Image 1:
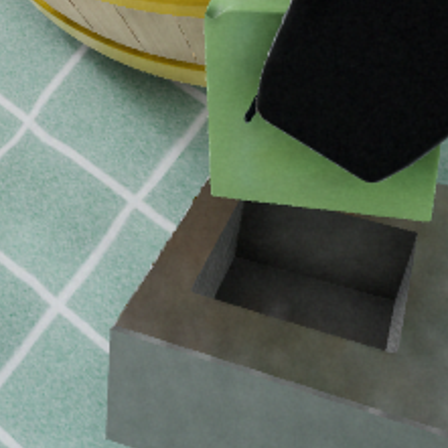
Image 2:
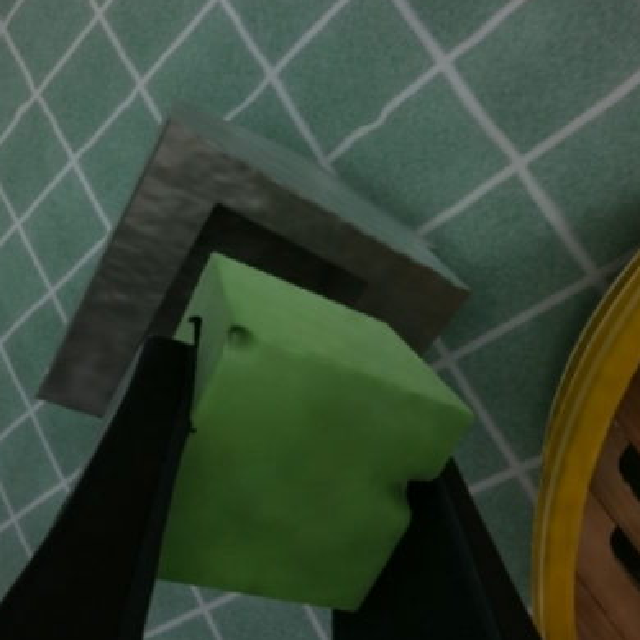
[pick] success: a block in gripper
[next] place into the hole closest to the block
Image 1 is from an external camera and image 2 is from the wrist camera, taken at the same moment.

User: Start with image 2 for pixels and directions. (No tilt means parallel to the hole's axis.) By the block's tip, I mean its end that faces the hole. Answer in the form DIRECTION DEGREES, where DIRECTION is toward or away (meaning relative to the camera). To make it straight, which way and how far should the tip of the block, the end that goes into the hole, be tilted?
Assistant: toward 7
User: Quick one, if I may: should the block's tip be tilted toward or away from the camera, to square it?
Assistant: Toward
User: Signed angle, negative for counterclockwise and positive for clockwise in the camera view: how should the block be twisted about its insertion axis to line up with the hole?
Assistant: 4°
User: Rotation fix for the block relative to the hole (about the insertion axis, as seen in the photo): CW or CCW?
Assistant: CW
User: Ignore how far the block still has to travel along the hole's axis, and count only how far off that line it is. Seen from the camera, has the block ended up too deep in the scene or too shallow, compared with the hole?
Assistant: Too shallow
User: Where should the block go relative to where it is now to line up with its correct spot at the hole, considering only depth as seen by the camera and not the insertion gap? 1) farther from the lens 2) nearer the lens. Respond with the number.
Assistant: 1
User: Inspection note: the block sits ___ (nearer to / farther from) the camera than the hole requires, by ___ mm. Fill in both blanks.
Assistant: Nearer to, 2 mm
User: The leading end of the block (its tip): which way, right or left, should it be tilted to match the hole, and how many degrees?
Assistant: Right, 5°
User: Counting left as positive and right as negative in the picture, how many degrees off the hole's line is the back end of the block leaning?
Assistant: -5°
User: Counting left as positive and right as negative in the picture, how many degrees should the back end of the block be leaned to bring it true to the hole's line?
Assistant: 5°
